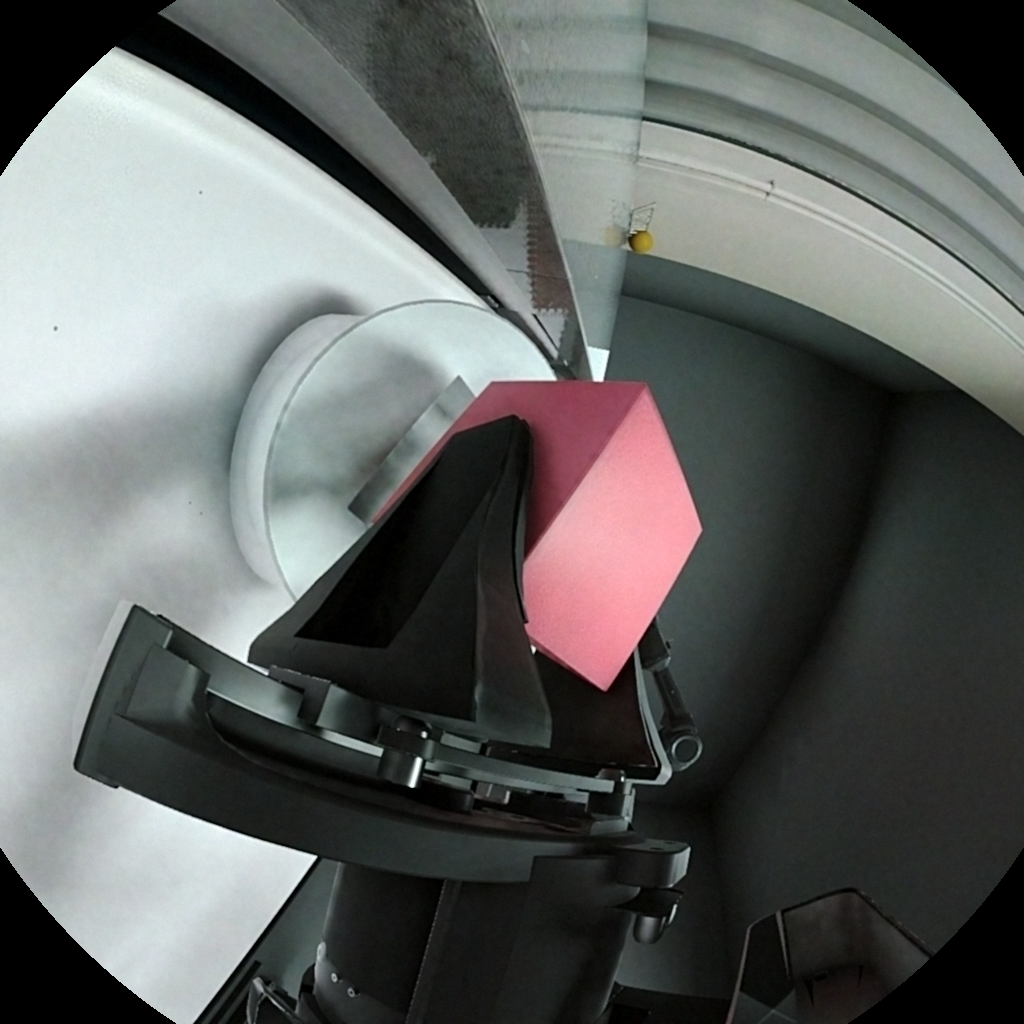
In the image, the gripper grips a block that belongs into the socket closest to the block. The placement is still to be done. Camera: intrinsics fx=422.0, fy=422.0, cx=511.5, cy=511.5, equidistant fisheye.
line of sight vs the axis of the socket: 37.4°
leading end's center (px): [486, 504]

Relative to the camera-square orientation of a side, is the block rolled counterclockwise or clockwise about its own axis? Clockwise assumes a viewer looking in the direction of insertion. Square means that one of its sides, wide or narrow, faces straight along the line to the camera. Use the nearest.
clockwise

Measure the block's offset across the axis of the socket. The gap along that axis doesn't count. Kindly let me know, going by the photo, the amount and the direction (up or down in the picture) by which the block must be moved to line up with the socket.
Up, 1.1 mm

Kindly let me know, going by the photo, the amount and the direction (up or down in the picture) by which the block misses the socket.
Down, 1.1 mm
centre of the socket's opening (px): [455, 491]

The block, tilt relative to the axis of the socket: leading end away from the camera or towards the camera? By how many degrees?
3.9° away

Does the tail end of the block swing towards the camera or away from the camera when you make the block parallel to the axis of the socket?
away
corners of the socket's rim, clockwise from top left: [458, 373], [535, 479], [454, 596], [346, 508]
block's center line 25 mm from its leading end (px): [534, 521]

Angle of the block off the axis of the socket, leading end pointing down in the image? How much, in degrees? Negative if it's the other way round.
-1.0

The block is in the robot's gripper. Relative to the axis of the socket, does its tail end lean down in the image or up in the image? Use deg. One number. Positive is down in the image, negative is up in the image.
1.0
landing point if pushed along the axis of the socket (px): [454, 493]
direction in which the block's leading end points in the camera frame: [-0.63, -0.22, 0.75]
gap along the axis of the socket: 18.8 mm
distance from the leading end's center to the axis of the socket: 1.1 mm
